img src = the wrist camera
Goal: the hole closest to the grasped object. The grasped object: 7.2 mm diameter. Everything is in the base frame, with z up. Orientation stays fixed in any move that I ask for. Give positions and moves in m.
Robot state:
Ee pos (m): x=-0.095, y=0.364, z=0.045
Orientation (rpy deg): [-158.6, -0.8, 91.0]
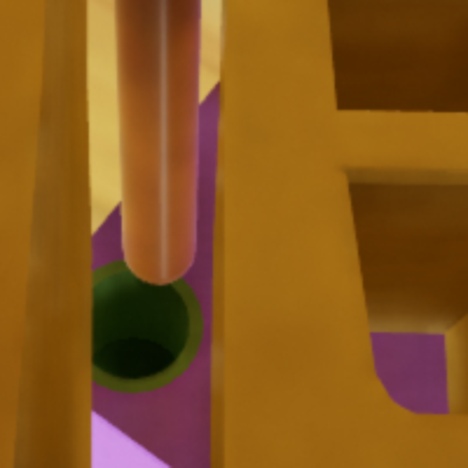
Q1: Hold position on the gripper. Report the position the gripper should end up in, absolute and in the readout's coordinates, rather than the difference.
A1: x=-0.095, y=0.364, z=0.045
